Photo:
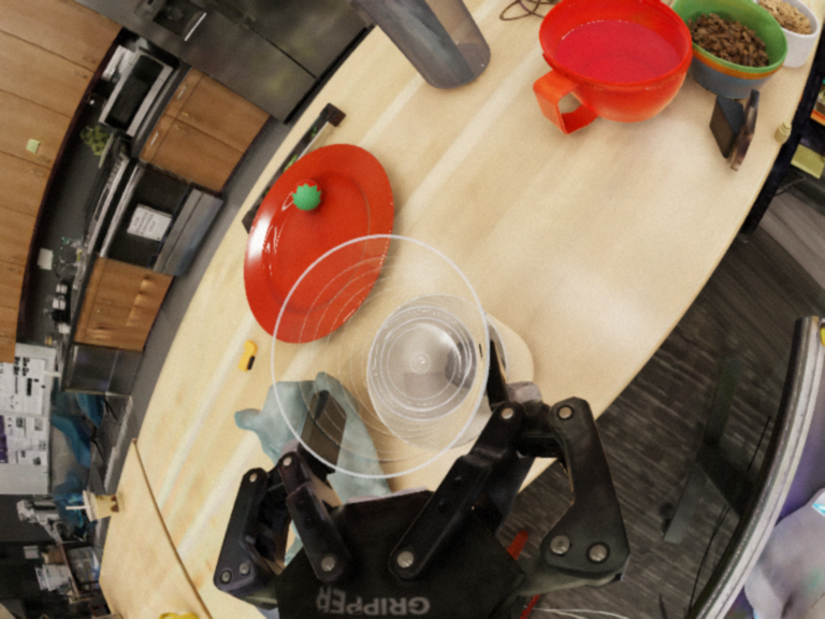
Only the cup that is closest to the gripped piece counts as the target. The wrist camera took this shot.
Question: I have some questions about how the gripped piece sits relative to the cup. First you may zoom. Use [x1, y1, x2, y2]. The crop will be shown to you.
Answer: [310, 270, 640, 600]
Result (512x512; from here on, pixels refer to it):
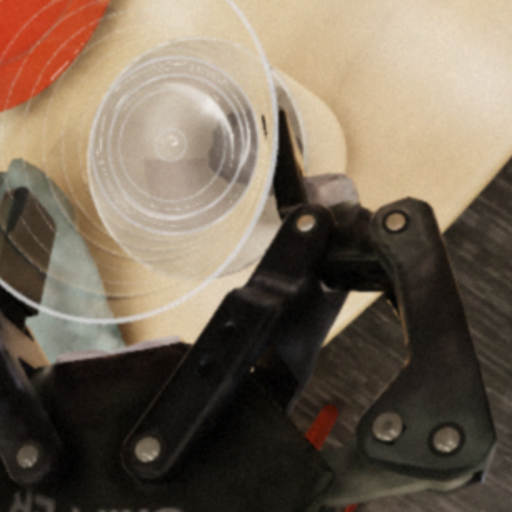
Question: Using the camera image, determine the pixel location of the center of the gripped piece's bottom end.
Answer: [174, 146]
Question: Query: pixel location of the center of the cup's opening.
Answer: [186, 157]
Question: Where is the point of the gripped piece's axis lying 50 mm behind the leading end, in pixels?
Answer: [111, 134]
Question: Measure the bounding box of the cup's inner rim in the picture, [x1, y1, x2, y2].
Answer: [90, 40, 304, 276]
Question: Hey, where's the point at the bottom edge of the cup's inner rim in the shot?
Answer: [184, 276]
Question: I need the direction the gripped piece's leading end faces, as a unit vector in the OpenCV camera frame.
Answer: [0.37, 0.19, 0.91]
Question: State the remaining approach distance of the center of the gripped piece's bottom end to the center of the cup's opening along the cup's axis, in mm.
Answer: 24.8 mm
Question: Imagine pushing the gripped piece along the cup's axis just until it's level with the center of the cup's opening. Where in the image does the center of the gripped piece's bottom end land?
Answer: [204, 147]
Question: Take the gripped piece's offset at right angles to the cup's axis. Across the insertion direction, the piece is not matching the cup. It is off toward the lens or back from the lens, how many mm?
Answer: Toward the lens, 7.6 mm.
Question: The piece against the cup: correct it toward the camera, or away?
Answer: away
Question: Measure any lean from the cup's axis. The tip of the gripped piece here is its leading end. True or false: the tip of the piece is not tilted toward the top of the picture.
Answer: True
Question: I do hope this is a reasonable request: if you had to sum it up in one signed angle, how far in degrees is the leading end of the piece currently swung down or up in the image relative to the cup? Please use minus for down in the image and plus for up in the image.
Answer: -2.5°
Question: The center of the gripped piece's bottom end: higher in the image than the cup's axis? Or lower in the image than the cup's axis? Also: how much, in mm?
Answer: higher, 4.4 mm
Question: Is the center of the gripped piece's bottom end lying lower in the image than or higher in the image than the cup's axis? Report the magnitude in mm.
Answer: higher, 4.4 mm
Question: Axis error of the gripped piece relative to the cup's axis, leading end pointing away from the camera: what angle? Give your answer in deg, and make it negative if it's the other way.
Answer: +8.3
